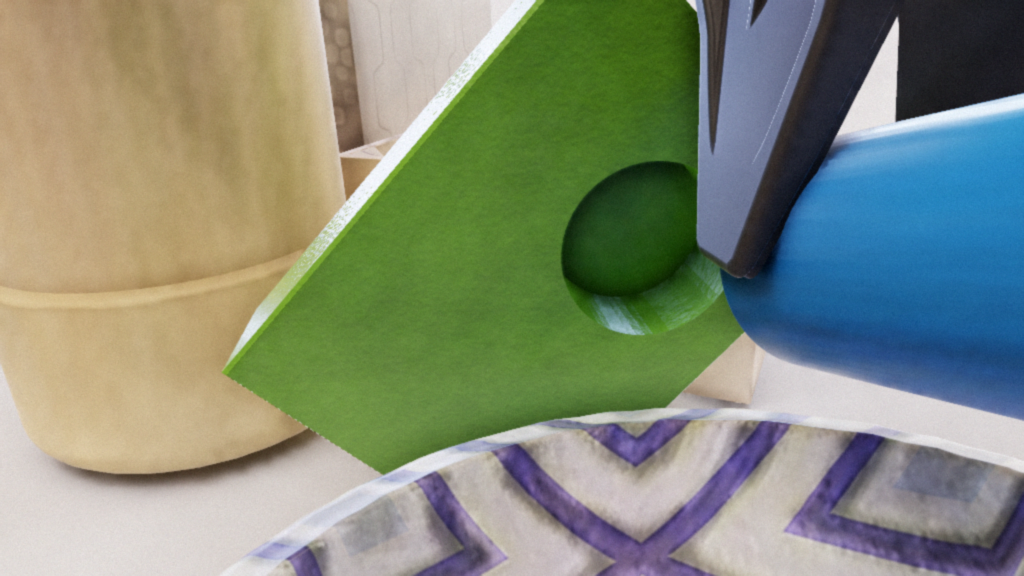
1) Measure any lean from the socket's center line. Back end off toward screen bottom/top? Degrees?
Toward screen top, 18°
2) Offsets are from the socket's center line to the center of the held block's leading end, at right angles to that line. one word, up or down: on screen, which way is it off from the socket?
up
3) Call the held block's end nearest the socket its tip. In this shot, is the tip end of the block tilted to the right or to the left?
It's tilted to the left.
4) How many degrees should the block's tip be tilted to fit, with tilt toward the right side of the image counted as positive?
8°
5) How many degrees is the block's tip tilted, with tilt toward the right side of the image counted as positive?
-8°
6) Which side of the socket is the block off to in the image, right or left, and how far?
Right, 13.1 mm
